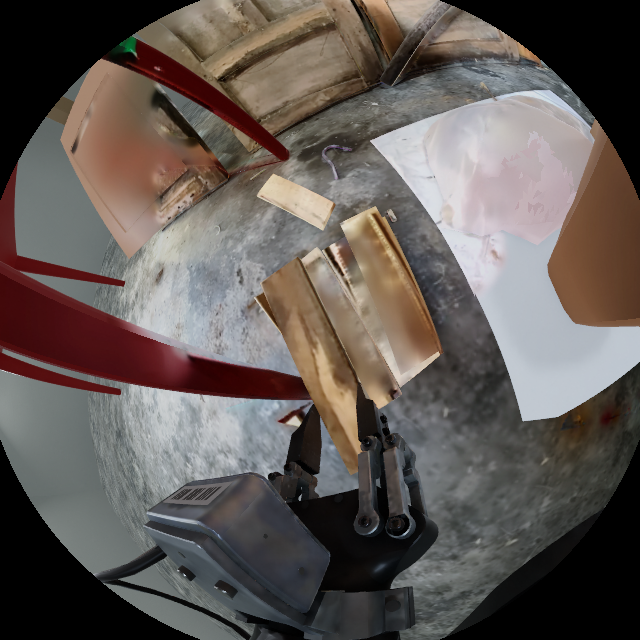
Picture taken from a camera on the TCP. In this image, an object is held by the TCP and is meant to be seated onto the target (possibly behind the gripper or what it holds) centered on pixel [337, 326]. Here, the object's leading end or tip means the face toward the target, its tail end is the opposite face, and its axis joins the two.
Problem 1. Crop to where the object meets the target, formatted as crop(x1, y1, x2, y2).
crop(150, 230, 530, 610)
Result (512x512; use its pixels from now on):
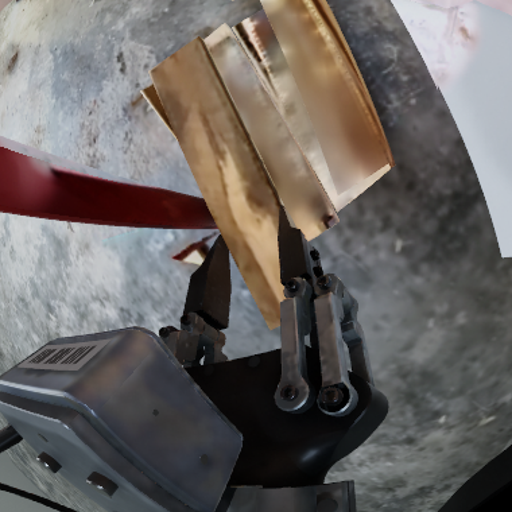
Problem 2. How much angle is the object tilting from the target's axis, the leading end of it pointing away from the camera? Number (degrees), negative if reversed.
3.8
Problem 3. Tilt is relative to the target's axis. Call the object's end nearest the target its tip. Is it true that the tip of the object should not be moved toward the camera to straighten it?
No
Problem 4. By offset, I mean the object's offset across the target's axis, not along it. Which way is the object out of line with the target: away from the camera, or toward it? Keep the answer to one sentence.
It is out of line toward the camera.
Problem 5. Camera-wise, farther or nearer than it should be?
Nearer
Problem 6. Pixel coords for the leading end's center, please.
x=237, y=179
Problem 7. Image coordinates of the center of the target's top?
x=252, y=130
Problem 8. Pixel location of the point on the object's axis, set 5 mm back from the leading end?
x=234, y=179
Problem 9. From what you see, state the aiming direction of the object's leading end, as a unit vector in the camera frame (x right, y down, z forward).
[0.38, 0.12, 0.92]
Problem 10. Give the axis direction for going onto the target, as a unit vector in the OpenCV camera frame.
[0.44, 0.15, 0.89]
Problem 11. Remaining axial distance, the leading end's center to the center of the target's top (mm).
Unclear from this far: probably 47 to 75 mm. A closer look would settle it.
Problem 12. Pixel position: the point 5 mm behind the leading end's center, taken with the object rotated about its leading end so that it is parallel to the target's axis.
x=233, y=179
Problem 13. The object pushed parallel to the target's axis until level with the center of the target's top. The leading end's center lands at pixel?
x=273, y=177
